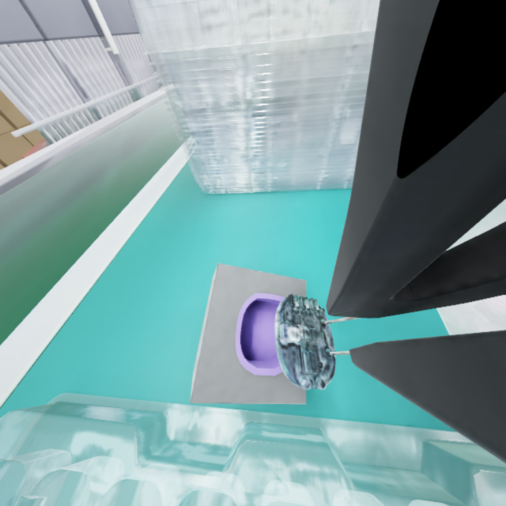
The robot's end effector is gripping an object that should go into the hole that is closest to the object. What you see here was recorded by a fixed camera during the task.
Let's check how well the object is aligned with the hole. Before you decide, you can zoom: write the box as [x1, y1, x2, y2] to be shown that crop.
[230, 220, 440, 430]
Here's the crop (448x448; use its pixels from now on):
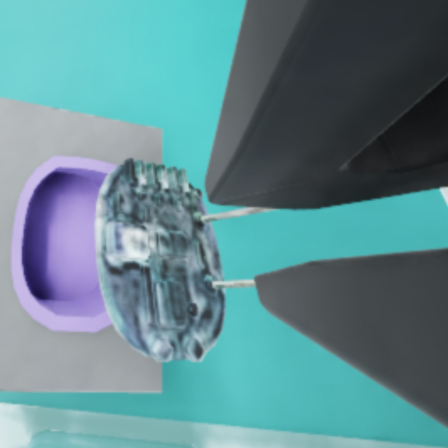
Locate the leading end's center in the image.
(159, 248)
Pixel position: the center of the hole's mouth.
(80, 236)
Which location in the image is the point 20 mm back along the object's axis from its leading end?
(296, 227)
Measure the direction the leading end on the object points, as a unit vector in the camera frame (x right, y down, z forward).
[-0.43, 0.48, 0.76]
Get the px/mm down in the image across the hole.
5.2
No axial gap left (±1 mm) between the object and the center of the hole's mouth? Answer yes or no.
No
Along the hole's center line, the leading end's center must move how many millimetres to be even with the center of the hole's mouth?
29.3 mm
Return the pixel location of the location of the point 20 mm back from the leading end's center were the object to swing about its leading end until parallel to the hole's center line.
(283, 274)
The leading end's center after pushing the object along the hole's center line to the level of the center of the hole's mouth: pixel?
(81, 232)
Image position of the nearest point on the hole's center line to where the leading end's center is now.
(158, 255)
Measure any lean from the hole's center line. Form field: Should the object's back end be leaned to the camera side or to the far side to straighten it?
The back end should be leaned 7° to the camera side.
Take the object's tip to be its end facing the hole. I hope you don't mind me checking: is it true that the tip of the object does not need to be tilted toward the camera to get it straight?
Yes
